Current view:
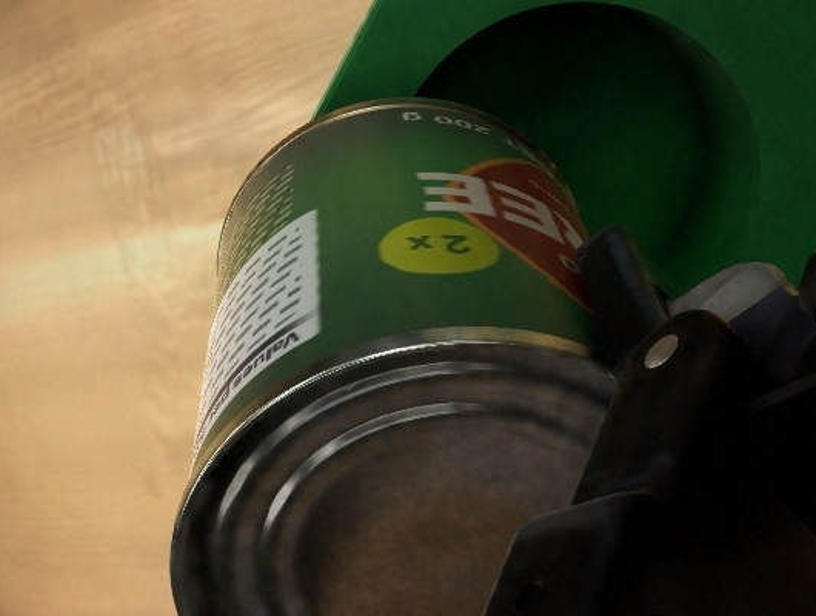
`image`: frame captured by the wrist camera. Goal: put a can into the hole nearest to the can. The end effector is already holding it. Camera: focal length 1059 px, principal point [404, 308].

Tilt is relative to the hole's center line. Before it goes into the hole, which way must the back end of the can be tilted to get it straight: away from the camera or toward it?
The back end must be tilted 12° toward the camera.
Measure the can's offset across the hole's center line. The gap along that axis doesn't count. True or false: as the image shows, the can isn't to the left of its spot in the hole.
False
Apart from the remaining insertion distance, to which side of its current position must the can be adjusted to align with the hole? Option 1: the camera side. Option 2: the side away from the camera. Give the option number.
1
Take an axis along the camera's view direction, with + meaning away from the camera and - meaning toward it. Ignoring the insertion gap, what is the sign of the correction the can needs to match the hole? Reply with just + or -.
-
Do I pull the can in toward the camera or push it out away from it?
Pull it in toward the camera, 1 mm.
